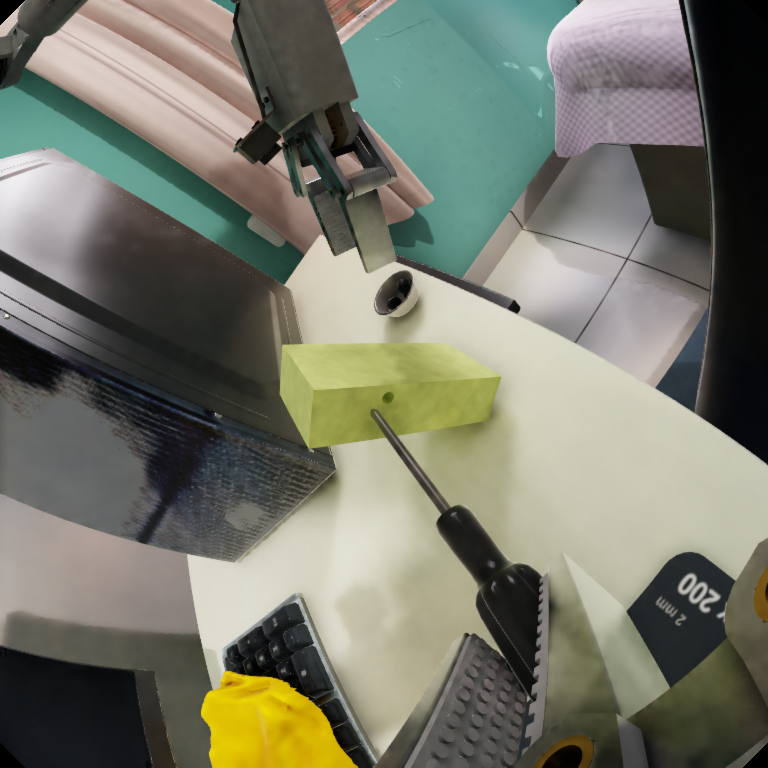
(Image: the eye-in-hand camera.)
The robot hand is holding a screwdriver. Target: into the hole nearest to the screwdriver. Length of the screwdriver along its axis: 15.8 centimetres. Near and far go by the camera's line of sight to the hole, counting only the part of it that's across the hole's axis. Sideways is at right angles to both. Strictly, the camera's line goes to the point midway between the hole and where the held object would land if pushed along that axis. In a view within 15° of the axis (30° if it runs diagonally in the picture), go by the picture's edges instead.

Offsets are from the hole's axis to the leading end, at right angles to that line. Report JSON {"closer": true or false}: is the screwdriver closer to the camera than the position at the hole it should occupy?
{"closer": true}
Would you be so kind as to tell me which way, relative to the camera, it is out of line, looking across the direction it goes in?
Toward the camera
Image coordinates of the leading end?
[368, 405]
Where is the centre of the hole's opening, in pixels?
[388, 397]
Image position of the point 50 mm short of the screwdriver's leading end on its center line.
[427, 485]
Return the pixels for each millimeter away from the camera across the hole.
1.7
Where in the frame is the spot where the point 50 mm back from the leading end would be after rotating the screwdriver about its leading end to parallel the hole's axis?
[437, 478]
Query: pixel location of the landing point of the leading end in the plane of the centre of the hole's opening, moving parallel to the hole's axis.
[366, 403]
